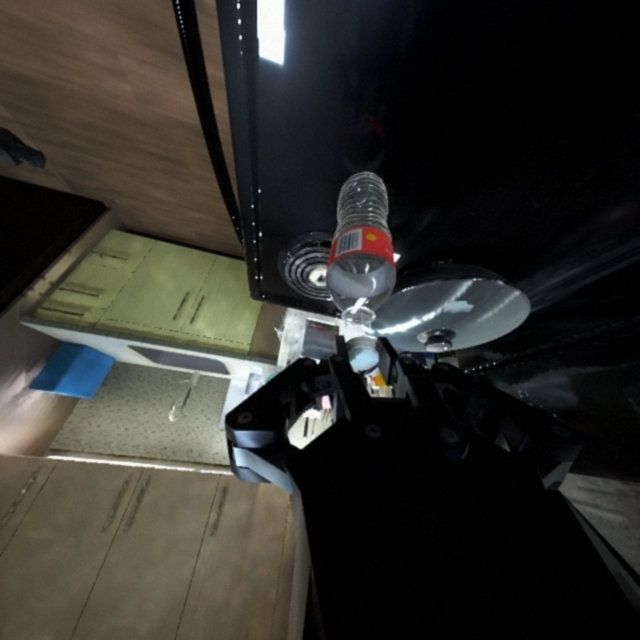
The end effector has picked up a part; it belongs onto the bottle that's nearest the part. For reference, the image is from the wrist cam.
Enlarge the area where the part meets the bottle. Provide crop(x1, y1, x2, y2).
crop(310, 290, 410, 390)
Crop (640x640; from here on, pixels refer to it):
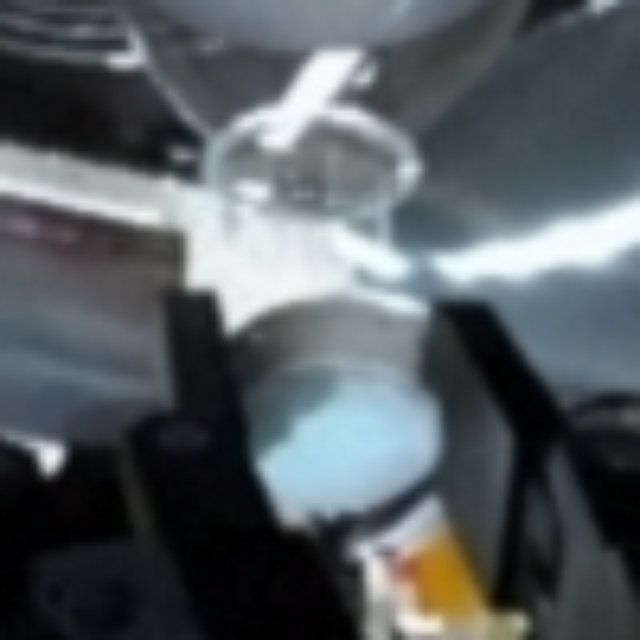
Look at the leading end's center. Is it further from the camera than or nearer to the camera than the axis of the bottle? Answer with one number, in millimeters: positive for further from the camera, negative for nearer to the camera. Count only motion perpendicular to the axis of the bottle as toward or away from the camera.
2.2
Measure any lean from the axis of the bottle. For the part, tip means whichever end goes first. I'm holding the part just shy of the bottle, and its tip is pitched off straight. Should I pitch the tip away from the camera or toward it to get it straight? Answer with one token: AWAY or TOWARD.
TOWARD
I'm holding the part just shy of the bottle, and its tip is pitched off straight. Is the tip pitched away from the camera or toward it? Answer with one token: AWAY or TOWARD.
AWAY
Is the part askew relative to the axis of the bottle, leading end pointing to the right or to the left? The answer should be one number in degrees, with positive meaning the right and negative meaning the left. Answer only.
-8
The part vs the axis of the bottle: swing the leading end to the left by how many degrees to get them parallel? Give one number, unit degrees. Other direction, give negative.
-8
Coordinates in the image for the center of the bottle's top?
[305, 235]
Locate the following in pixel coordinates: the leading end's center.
[319, 376]
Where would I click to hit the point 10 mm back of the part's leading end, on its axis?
[330, 437]
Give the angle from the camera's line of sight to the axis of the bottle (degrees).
62
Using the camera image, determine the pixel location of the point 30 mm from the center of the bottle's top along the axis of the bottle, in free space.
[301, 456]
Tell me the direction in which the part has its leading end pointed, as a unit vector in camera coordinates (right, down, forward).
[0.02, -0.63, 0.78]
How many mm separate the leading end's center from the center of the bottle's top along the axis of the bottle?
18.7 mm
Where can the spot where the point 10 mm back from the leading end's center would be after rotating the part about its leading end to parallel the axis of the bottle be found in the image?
[318, 452]
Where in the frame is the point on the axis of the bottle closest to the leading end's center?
[302, 368]
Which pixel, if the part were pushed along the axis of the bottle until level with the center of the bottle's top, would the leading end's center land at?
[321, 243]
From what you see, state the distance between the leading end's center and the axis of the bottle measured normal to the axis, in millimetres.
3.0
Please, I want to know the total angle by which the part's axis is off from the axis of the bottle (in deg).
22
